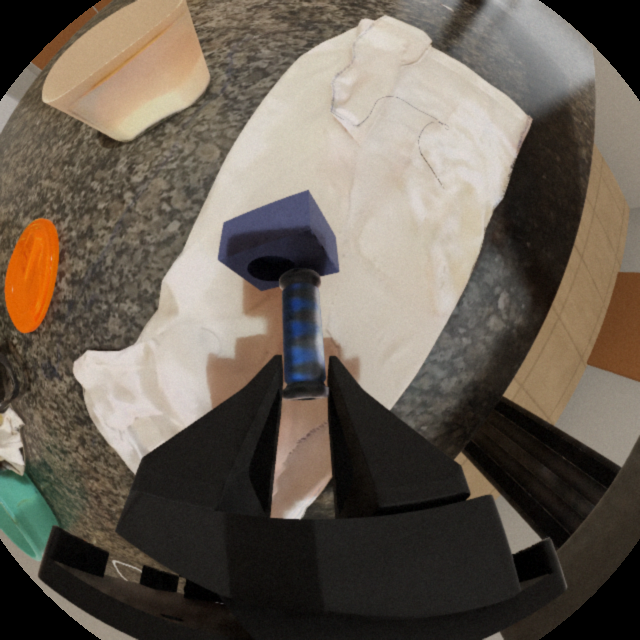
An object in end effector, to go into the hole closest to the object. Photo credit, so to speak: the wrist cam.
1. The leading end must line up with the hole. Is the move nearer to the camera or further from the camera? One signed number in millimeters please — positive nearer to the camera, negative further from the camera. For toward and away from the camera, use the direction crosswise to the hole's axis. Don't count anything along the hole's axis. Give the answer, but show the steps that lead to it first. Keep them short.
Leading end at (299, 278), hole at (272, 269)
Gap along the axis ≈ 2.8 mm
Pushed straight in, it lands at (299, 273)
Its miss has a component of 3.7 px further from the camera
Scale that way ≈ 1.02 px/mm
Offset = 3.7 / 1.02 = 3.6 mm
Answer: +3.6
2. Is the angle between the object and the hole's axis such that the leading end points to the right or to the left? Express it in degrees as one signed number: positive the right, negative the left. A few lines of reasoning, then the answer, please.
Leading end at (299, 278)
50 mm back along its center line: (305, 380)
If it were straight, that would be at (303, 380)
The difference has a component of 1.4 px to the right
At about 2.3 px/mm, that's 1.4 / 2.3 = 0.6 mm
Its tail end leans asin(0.6 / 50) = 1° that way, so its leading end points to the left
Answer: -1
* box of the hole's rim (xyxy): [247, 255, 296, 281]
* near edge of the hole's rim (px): (270, 255)
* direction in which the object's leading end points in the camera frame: [-0.07, -0.93, 0.35]
